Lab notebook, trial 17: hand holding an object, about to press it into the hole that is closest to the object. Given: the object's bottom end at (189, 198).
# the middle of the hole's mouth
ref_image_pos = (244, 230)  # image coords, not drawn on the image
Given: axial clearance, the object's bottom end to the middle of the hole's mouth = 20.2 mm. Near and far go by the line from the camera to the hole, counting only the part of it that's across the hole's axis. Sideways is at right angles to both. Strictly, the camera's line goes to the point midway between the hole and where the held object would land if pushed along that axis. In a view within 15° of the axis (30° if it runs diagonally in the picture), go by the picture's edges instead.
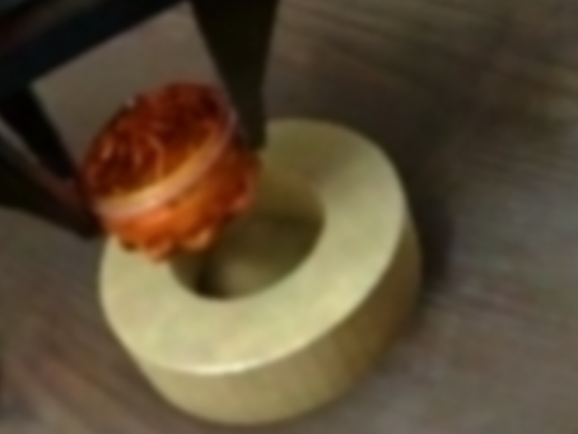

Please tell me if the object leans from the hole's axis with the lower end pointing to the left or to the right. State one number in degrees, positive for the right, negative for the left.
5
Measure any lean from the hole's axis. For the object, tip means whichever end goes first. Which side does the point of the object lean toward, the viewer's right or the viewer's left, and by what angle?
The viewer's right, 5°
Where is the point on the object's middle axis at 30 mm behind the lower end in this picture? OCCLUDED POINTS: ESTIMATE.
(142, 120)
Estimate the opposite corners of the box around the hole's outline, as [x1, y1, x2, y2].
[167, 168, 326, 300]
